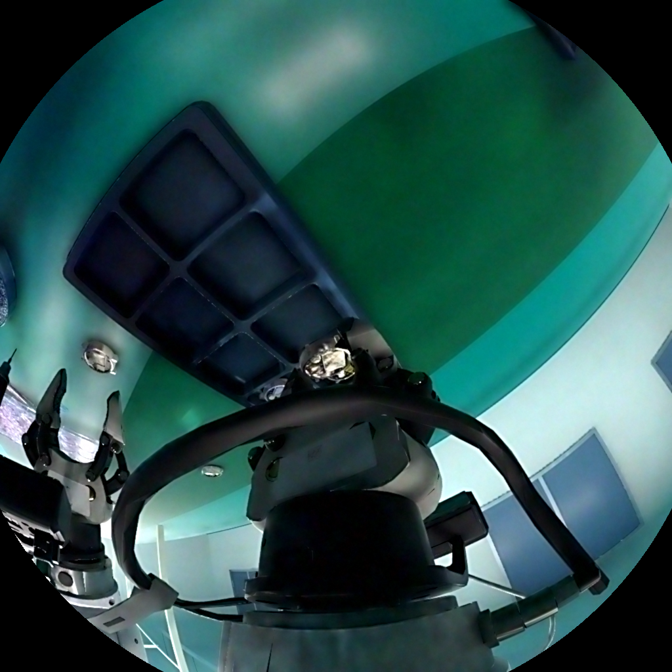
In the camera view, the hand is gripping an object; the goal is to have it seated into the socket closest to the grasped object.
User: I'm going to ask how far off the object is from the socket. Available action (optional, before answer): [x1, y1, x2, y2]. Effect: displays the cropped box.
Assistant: [210, 220, 410, 420]
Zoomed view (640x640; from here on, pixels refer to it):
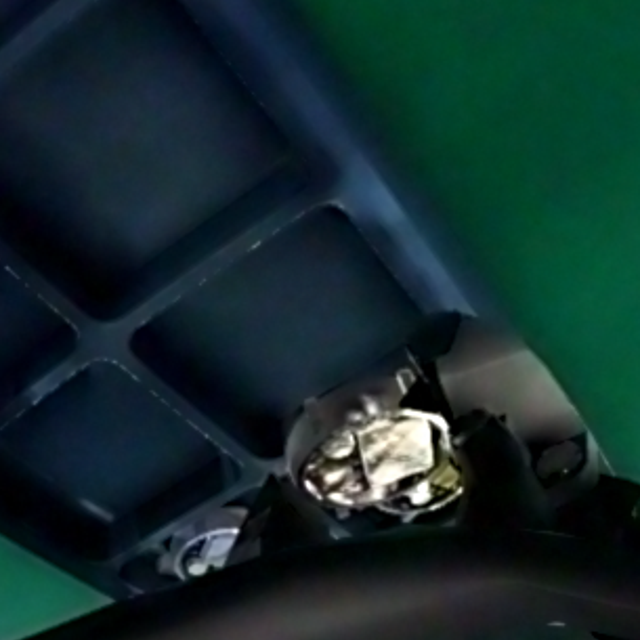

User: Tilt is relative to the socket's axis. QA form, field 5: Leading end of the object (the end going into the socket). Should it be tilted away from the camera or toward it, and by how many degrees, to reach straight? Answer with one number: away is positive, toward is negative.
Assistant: 8°

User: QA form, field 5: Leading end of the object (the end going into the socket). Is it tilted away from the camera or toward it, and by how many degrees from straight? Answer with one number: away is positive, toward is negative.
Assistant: -8°

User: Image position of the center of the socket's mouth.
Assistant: [294, 347]

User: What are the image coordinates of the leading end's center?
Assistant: [364, 427]

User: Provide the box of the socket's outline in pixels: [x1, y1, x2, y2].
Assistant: [119, 195, 454, 465]

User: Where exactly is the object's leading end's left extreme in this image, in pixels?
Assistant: [286, 452]

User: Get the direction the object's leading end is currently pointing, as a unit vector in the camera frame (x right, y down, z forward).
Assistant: [-0.31, -0.74, 0.60]

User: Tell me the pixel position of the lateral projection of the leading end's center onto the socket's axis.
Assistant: [318, 443]

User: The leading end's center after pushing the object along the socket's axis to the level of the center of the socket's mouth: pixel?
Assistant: [334, 332]

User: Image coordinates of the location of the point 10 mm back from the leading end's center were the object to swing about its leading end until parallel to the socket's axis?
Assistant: [374, 460]

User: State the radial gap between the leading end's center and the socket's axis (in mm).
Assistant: 10.8 mm
